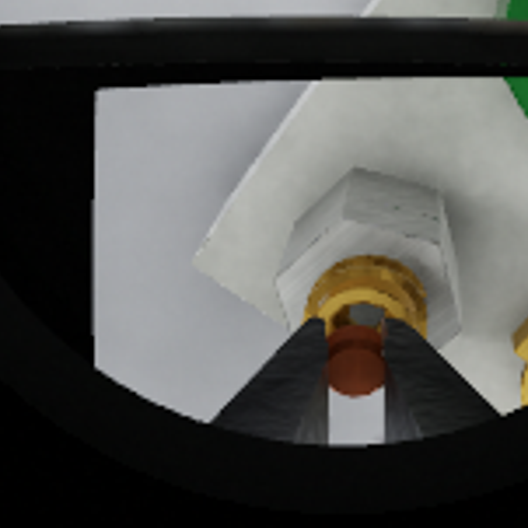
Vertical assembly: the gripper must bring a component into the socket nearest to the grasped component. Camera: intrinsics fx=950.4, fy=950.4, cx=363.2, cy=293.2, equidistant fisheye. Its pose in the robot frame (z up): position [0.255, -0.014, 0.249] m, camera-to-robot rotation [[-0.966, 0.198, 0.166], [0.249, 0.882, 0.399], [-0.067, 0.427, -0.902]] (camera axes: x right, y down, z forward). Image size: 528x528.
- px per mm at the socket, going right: 5.3
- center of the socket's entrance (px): (363, 336)
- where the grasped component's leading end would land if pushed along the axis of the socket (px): (360, 318)
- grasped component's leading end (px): (355, 350)
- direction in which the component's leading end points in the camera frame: [-0.02, -0.50, 0.87]
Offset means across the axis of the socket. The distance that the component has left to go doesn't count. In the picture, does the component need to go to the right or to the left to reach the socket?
It needs to go to the right.
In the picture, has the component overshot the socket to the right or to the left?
It has overshot to the left.
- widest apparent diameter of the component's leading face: 69 px
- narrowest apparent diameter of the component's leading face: 57 px
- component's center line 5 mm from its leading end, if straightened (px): (352, 364)
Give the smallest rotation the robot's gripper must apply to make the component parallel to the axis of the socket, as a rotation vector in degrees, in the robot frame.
[6, 4, 0]
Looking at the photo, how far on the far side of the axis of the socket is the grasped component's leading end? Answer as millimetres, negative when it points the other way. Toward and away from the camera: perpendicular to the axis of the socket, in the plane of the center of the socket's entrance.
-3.8
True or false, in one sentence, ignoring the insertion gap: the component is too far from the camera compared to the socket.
False, it is not too far from the camera.
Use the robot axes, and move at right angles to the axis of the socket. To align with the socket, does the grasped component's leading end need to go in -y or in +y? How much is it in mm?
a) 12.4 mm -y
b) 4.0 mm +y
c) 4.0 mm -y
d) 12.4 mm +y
b
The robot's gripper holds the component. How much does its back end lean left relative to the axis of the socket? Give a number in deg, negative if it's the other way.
-5
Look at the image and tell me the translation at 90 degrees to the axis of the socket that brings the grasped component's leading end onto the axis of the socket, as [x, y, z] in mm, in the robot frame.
[0.4, 4.0, 0.0]
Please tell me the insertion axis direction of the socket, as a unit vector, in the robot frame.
[0.00, 0.00, -1.00]
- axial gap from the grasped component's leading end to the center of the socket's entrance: 12.4 mm
